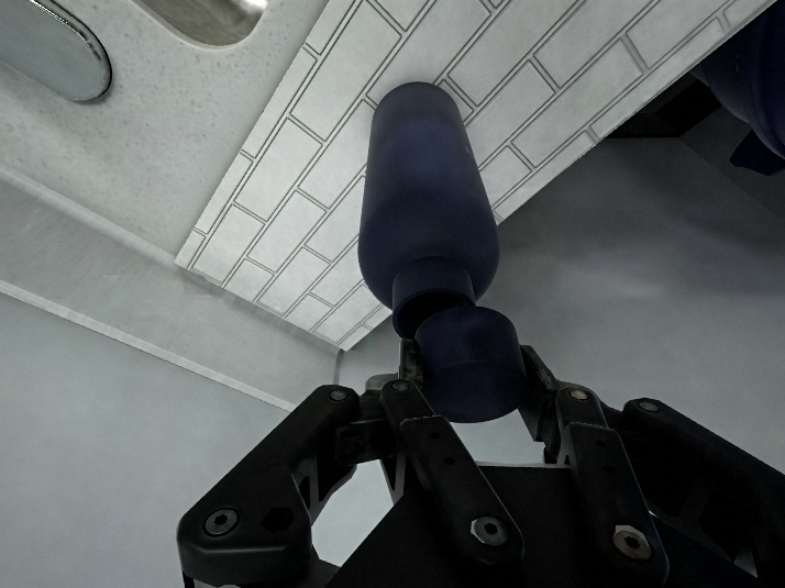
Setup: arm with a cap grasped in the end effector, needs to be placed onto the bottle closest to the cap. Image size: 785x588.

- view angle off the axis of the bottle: 46°
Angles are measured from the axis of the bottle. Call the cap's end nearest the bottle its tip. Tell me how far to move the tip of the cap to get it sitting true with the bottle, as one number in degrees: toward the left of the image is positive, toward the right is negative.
2°
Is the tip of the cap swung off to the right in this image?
Yes.
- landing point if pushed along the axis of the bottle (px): (461, 325)
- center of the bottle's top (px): (435, 320)
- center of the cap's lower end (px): (464, 339)
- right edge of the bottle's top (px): (478, 314)
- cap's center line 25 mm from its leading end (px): (470, 390)
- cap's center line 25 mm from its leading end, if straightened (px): (472, 389)
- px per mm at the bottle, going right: 2.3
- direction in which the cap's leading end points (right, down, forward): [0.02, -0.72, 0.69]
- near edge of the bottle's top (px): (429, 288)
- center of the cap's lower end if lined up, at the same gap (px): (436, 335)
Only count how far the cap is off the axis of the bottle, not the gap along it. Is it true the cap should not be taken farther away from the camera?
Yes
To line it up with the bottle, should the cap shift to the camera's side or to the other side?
the camera's side
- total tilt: 2°
